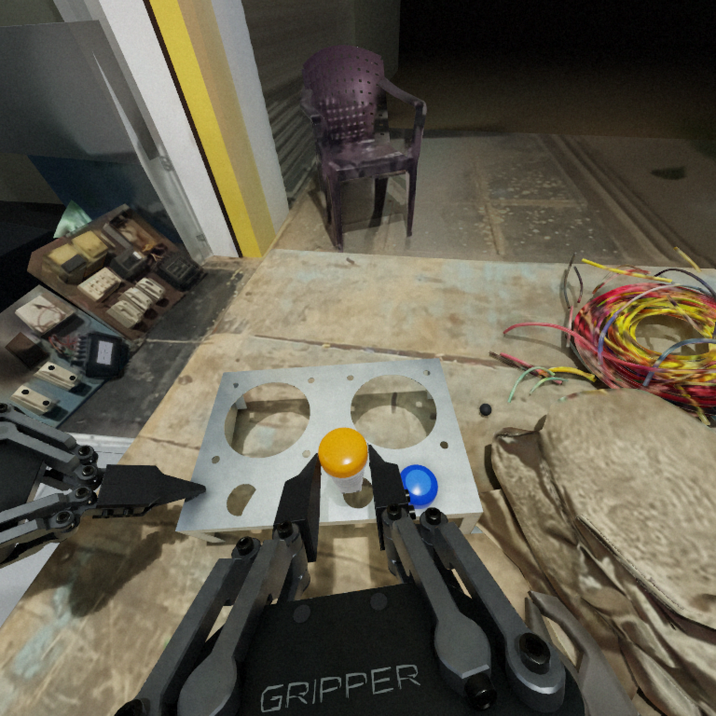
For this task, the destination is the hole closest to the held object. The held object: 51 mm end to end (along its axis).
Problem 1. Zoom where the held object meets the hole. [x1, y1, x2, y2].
[310, 430, 410, 530]
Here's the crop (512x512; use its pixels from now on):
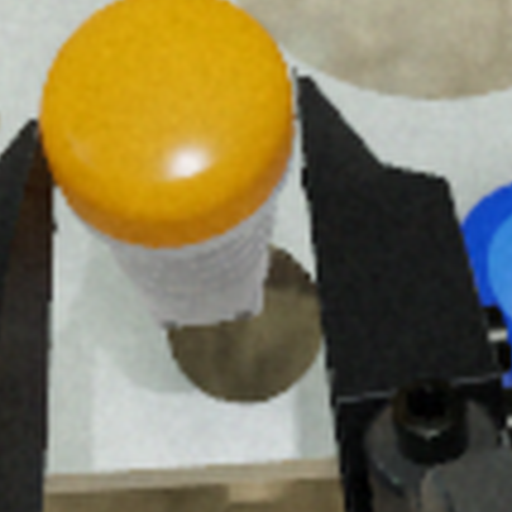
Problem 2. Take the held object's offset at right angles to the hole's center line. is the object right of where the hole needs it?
no
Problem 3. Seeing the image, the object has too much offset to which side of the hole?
The left
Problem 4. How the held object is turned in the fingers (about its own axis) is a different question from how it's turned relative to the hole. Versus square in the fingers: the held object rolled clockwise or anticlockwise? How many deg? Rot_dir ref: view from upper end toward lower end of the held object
Clockwise, 1.6°
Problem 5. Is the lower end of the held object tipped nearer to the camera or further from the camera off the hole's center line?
Nearer
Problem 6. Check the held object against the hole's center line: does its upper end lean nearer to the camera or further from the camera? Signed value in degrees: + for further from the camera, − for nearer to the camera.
4.9
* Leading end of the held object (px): [205, 283]
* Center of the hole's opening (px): [245, 319]
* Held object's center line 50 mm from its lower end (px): [161, 82]
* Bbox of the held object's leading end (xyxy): [149, 233, 263, 335]
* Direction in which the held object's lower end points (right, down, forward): [0.08, 0.71, 0.70]
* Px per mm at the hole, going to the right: 7.4
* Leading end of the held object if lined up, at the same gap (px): [238, 273]
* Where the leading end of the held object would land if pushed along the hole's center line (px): [214, 328]
